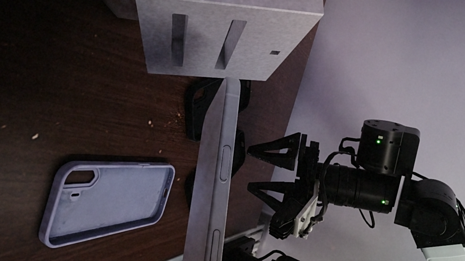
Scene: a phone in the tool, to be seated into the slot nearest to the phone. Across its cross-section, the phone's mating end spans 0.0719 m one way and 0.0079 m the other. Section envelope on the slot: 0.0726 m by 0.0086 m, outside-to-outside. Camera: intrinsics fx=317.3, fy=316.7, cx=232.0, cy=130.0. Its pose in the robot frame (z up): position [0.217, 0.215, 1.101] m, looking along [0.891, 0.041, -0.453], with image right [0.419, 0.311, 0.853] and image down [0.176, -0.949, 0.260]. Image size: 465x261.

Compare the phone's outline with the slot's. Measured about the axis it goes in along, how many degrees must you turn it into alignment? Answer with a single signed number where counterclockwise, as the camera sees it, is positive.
+3.9 degrees

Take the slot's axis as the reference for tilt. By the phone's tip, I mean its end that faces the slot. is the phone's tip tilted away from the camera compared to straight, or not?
yes

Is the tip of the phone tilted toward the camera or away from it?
away

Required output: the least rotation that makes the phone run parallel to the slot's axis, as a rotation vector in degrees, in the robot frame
[-2, 4, 11]

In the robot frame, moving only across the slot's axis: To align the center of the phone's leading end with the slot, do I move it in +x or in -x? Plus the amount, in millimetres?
+x, 1.2 mm

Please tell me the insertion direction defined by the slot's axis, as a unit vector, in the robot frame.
[-0.01, 0.94, -0.35]

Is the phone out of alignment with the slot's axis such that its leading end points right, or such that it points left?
right

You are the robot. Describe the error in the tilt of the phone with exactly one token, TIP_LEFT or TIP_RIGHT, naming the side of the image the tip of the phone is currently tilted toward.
TIP_RIGHT

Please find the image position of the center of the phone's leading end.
(220, 96)

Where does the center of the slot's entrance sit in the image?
(228, 48)

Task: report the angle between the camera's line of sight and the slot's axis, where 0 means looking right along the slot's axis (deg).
64.6°

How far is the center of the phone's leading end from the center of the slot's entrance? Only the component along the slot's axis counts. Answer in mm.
32.4 mm

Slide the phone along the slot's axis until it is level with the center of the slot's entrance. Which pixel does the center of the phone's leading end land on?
(220, 49)

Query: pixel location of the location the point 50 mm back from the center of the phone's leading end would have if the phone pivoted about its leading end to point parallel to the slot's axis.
(220, 174)

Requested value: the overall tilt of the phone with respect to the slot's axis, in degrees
11.8°
